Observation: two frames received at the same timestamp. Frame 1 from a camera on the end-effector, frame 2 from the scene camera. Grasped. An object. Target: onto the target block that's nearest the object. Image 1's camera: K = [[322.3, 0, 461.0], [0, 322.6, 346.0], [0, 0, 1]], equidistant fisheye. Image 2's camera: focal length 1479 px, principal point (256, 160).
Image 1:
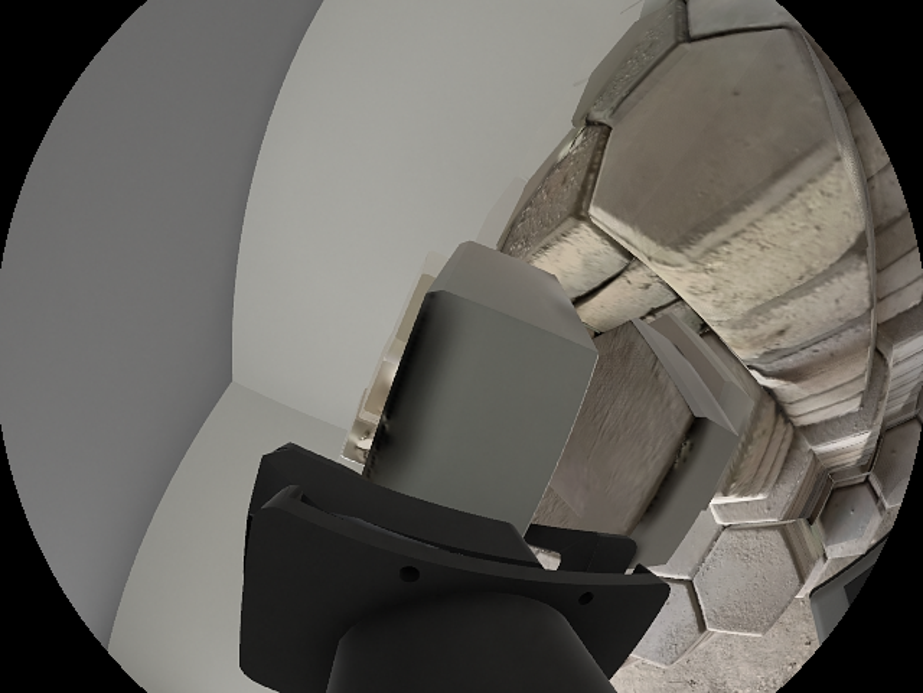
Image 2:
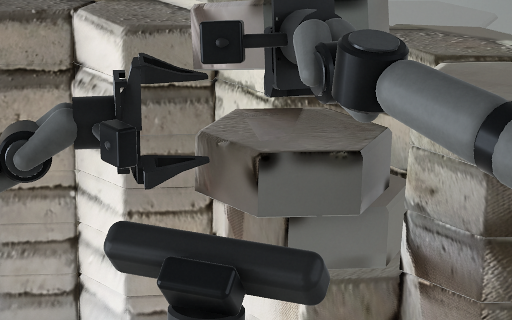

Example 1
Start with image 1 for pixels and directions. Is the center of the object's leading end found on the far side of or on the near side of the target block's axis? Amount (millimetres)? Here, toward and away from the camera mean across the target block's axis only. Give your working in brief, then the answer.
Image 1: leading end at (503, 428), target block at (578, 439)
Image 2: leading end at (293, 64), target block at (295, 128)
Let g be the gap along the axis, d the offset away from image 1's camera, and s the offset downward in image 1
s ≈ 10.0 mm
In image 1 it looks 51.5 mm out along the axis: 0.76 g + 0.65 d - 0.02 s = 51.5
In image 2 it looks 71.0 mm out along the axis: 0.97 g + 0.24 d - 0.11 s = 71.0
Solving: g = 76.9 mm, d = -10.4 mm
=> near side, 10.4 mm
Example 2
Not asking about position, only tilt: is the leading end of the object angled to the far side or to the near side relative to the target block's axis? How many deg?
near side, 12°
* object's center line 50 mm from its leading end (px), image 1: (435, 404)
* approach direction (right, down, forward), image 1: [0.89, 0.38, 0.26]
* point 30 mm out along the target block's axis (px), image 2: (296, 103)
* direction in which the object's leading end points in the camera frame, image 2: [0.05, 0.99, 0.10]
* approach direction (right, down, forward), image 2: [-0.03, 0.96, 0.28]
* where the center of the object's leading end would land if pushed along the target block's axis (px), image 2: (290, 131)
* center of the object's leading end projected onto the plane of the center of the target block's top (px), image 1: (582, 453)
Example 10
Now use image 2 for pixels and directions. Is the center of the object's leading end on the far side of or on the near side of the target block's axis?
near side
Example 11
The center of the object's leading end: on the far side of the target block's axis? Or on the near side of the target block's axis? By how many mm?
near side, 13.8 mm
